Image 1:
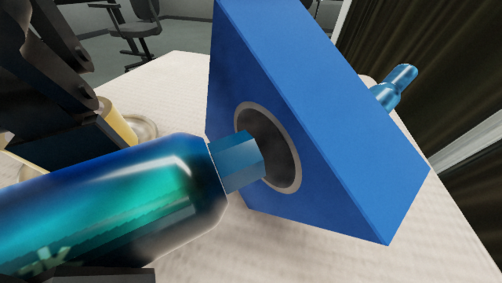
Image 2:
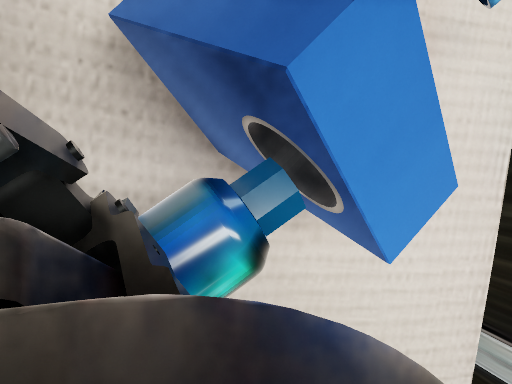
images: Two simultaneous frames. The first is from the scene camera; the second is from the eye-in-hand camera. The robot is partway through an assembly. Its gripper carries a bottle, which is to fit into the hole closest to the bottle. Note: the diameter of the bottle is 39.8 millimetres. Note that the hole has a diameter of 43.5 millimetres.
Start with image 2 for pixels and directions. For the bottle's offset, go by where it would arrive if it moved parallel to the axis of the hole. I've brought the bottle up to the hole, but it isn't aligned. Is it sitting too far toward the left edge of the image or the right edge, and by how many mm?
The right edge, 3.3 mm
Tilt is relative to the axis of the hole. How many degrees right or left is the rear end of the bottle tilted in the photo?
11° left.
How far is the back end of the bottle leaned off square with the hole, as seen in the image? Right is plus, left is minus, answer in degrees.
-11°
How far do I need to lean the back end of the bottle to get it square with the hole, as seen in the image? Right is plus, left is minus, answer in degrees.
11°
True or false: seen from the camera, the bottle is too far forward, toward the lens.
True
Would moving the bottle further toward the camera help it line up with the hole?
No
